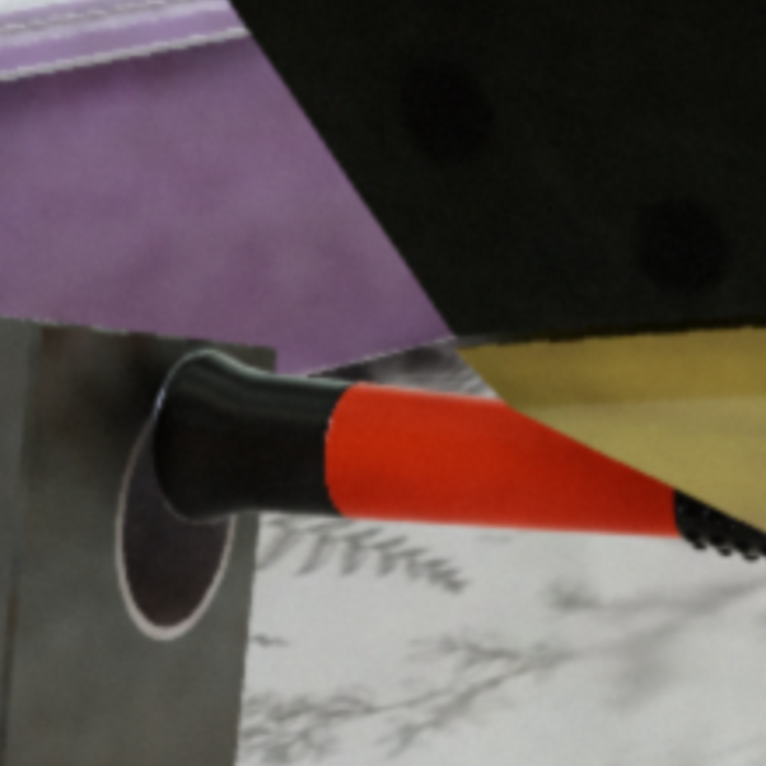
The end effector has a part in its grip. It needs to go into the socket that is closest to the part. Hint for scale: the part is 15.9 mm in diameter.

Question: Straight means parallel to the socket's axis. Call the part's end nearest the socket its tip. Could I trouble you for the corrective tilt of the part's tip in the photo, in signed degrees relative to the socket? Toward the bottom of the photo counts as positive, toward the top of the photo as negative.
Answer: -2°
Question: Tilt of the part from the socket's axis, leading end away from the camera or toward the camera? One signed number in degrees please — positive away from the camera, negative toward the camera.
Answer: 4
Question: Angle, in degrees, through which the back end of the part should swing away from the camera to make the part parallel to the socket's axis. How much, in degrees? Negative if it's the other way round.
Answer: 4
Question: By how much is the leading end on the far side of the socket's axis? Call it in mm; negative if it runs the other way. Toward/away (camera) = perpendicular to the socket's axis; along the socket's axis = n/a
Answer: -4.3
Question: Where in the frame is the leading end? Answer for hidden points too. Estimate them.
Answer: (189, 436)
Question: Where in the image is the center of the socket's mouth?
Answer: (180, 514)
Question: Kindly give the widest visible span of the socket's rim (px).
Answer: 230 px
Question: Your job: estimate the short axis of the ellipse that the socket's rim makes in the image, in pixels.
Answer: 106 px
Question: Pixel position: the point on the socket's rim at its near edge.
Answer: (124, 508)
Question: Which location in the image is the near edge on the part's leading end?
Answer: (142, 428)
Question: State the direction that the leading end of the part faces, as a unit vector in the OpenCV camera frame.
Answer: [-0.93, -0.11, 0.35]
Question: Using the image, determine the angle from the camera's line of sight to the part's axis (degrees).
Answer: 59°
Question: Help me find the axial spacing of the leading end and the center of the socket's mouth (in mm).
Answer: 2.1 mm
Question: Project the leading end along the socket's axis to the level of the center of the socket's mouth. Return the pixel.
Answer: (168, 433)
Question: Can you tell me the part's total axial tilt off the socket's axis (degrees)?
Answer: 4°
